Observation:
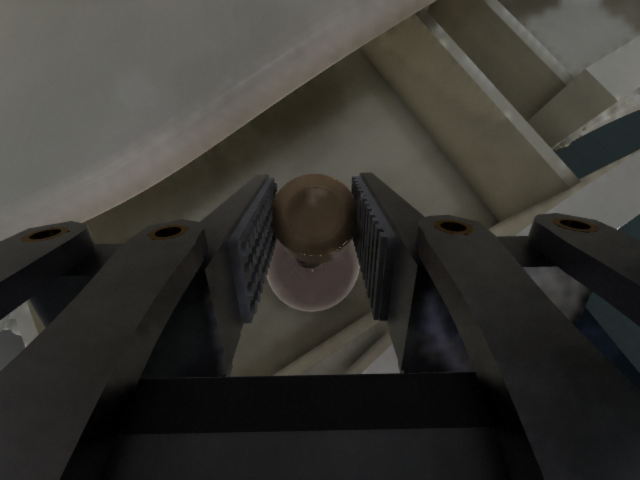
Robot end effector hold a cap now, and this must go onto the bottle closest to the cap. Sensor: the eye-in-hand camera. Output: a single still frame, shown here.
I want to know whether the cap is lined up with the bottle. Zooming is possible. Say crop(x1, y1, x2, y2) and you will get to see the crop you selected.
crop(240, 140, 390, 290)
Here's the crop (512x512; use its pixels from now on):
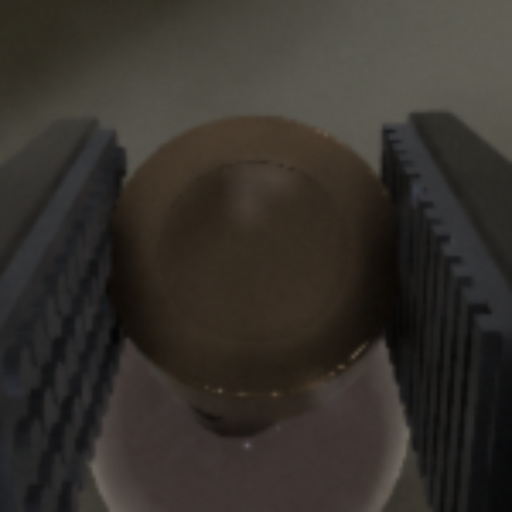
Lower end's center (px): [256, 293]
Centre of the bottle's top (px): [228, 354]
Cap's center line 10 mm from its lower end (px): [255, 264]
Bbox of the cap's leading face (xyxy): [126, 171, 388, 423]
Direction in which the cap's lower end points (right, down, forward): [0.00, 0.24, 0.97]
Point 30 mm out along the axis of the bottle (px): [214, 310]
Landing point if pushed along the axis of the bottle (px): [270, 388]

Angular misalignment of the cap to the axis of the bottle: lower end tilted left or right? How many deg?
Left, 1.2°

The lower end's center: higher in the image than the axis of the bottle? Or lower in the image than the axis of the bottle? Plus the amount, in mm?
Lower, 6 mm

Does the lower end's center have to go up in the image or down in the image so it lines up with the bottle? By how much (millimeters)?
Up, 6 mm
